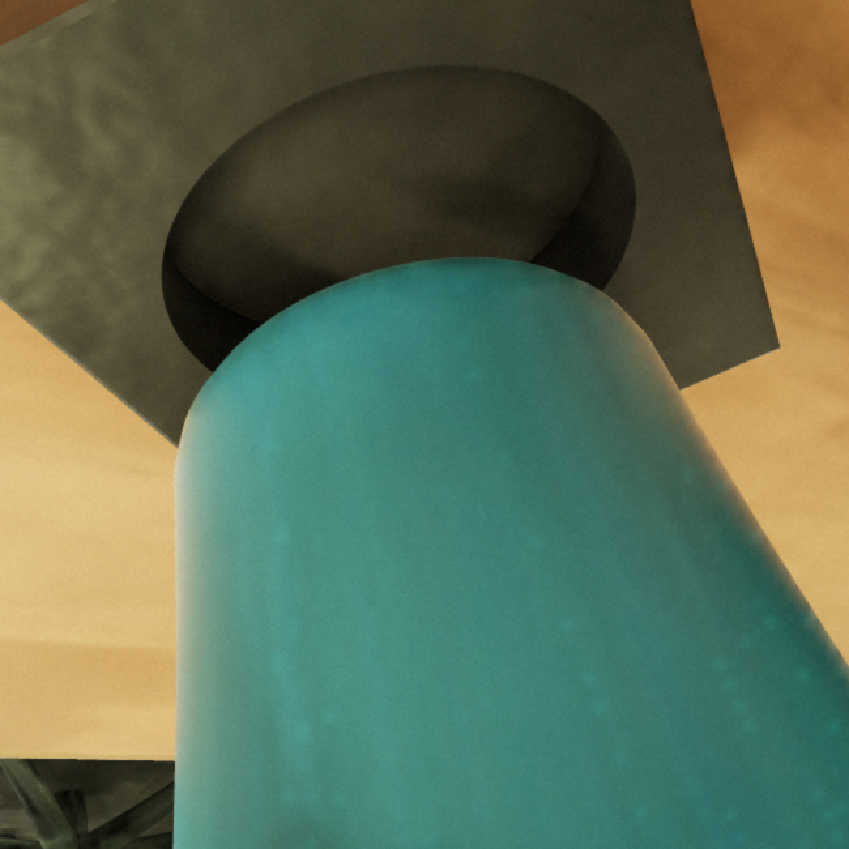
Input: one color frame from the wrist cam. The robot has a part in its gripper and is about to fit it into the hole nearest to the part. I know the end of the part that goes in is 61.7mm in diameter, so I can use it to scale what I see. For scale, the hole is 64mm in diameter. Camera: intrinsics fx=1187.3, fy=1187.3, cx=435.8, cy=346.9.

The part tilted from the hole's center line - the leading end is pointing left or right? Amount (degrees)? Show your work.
Leading end at (411, 399)
50 mm back along its center line: (521, 790)
If it were straight, that would be at (523, 789)
The difference has a component of 2.6 px left
At about 9.94 px/mm, that's 2.6 / 9.94 = 0.3 mm
Its tail end leans asin(0.3 / 50) = 0° that way
Answer: 0°

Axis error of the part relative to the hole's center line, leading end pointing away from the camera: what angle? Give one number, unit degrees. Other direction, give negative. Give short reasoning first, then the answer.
Leading end at (411, 399)
50 mm back along its center line: (521, 790)
If it were straight, that would be at (523, 789)
The difference has a component of 0.7 px away from the camera
At about 3.06 px/mm, that's 0.7 / 3.06 = 0.2 mm
Its tail end leans asin(0.2 / 50) = 0° that way
Answer: 0

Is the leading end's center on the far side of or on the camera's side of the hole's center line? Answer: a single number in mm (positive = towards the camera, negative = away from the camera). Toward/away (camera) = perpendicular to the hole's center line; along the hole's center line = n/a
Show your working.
Leading end at (411, 399), hole at (406, 262)
Gap along the axis ≈ 18.8 mm
Pushed straight in, it lands at (380, 290)
Its miss has a component of 18.9 px away from the camera
Scale that way ≈ 4.91 px/mm
Offset = 18.9 / 4.91 = 3.8 mm
Answer: -3.8
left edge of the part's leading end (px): (205, 460)
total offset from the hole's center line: 5.9 mm
